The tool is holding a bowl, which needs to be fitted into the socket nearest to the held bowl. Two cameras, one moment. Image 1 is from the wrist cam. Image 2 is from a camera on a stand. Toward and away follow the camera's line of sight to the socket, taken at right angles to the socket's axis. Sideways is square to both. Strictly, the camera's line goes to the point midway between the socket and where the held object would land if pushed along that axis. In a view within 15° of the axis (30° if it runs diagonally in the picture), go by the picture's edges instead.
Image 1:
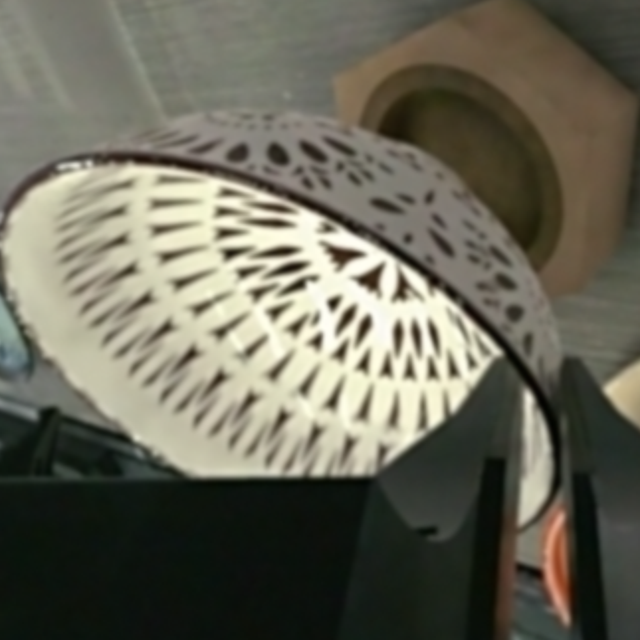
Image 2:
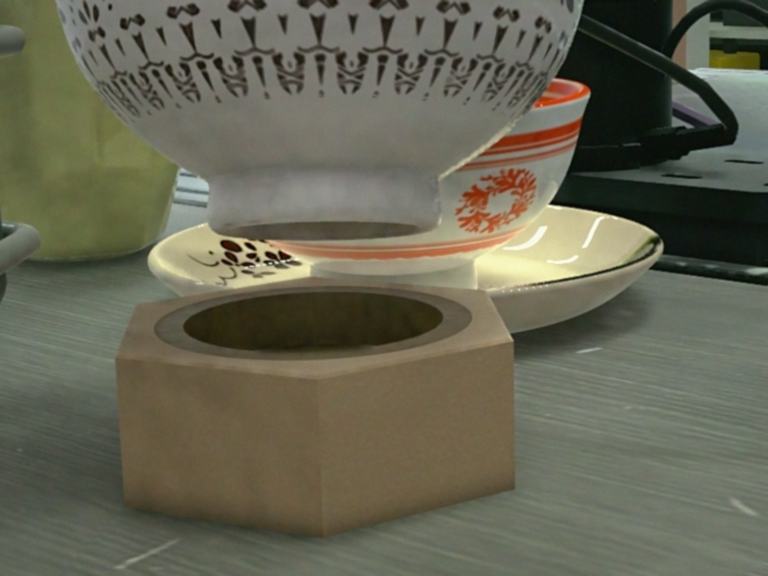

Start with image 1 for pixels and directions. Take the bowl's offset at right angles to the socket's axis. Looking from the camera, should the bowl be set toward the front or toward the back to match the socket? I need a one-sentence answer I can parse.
It should be set toward the front.
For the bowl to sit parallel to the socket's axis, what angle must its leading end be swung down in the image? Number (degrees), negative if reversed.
+15
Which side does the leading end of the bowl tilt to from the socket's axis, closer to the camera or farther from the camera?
Farther
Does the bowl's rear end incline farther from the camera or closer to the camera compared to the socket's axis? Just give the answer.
Closer
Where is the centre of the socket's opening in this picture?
(454, 185)
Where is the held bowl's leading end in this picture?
(400, 215)
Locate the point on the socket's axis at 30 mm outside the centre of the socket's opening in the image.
(386, 234)
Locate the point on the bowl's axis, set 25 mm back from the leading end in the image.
(357, 281)
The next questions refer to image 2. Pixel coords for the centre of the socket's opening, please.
(313, 319)
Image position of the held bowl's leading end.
(324, 231)
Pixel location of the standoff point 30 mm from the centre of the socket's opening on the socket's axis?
(308, 179)
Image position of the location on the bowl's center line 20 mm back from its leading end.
(323, 136)
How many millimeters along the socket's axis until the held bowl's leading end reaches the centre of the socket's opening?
19.3 mm
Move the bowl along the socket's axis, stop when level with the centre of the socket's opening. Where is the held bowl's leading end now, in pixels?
(327, 322)
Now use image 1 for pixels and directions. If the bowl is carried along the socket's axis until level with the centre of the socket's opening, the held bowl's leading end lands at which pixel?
(443, 185)
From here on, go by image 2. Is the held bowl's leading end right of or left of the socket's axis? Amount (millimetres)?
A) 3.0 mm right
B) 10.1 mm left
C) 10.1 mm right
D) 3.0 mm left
A
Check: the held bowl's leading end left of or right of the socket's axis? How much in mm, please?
3.0 mm right
